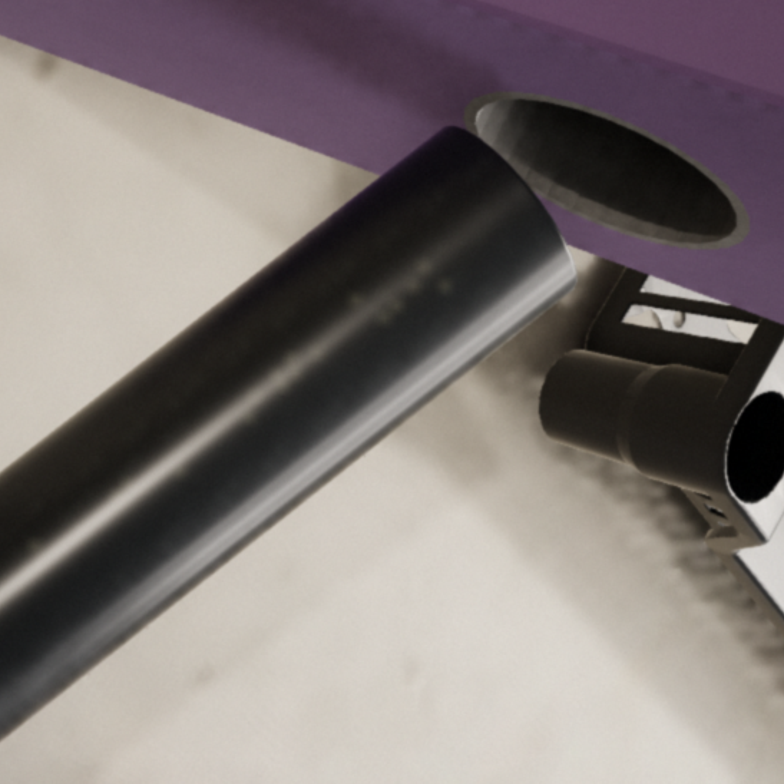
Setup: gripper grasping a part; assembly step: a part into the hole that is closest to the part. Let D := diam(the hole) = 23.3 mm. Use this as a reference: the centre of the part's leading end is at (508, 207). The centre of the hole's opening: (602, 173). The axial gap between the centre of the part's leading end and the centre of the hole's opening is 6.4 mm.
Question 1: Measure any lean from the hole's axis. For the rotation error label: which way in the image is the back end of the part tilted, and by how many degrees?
Left, 25°
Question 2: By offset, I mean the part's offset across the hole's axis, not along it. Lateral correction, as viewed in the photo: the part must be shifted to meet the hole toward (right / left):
Right
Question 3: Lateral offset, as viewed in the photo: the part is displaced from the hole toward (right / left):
Left
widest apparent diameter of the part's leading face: 207 px
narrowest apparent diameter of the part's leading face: 57 px
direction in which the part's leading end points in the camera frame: [0.79, -0.61, 0.07]
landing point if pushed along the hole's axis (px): (541, 142)
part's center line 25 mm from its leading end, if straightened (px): (377, 472)
